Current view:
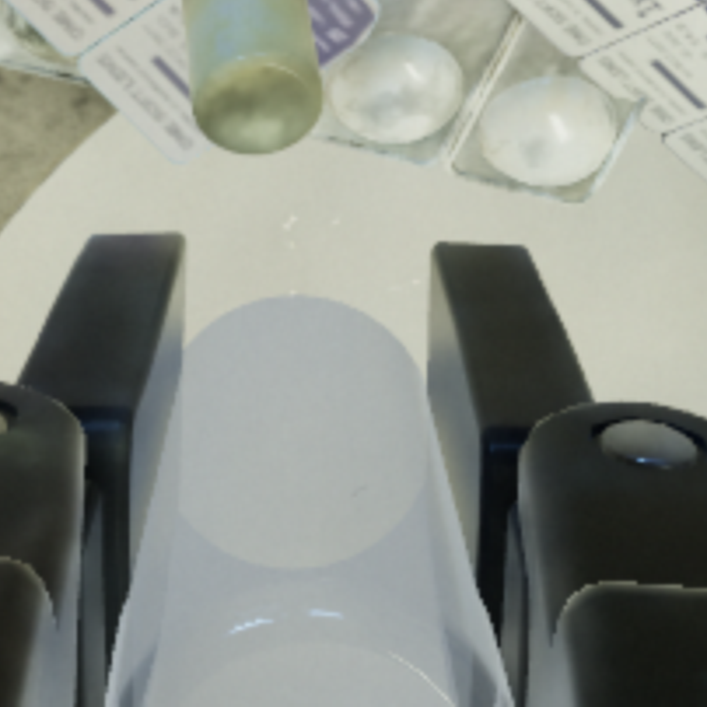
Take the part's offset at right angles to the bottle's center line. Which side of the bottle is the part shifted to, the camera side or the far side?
The far side, 5.0 mm.
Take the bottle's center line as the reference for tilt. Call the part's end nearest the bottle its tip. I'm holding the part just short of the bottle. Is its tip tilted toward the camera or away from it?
Away from the camera.
